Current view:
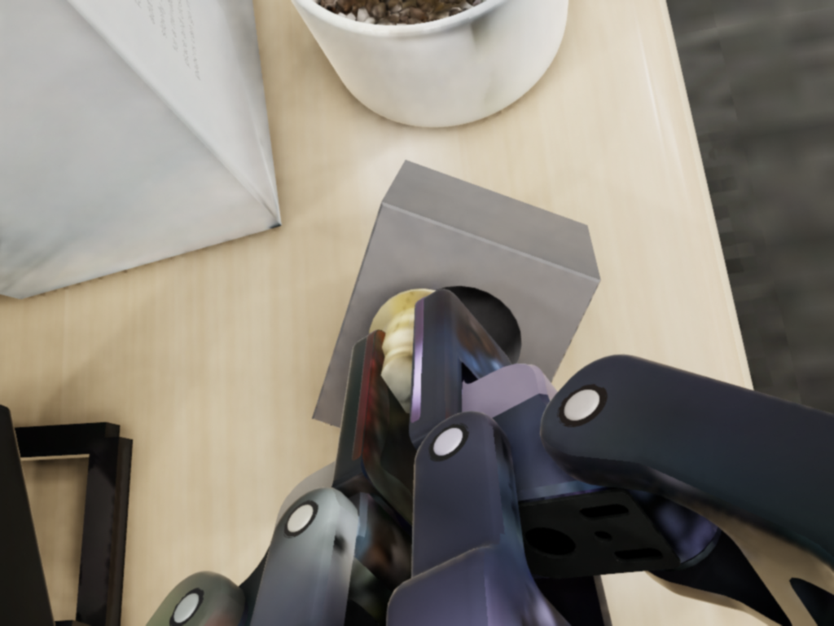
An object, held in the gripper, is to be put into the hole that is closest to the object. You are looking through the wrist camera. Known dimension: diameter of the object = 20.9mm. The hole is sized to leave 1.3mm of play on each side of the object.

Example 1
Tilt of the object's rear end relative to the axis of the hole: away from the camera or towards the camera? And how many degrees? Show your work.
Leading end at (423,342)
20 mm back along its center line: (404,379)
If it were straight, that would be at (409,396)
The difference has a component of 14.4 px towards the camera
At about 5.15 px/mm, that's 14.4 / 5.15 = 2.8 mm
Its rear end leans asin(2.8 / 20) = 8° that way, so its leading end points away from the camera
So: towards, 8 degrees
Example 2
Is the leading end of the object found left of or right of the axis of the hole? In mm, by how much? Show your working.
Leading end at (423,342), hole at (460,341)
Gap along the axis ≈ 3.3 mm
Pushed straight in, it lands at (425,334)
Its miss has a component of 35.5 px left
Scale that way ≈ 5.15 px/mm
Offset = 35.5 / 5.15 = 6.9 mm
So: left, 6.9 mm
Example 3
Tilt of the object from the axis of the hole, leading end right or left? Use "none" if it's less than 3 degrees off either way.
right
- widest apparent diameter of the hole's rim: 122 px
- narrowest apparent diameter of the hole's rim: 107 px
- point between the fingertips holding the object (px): (433,355)
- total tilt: 9 degrees
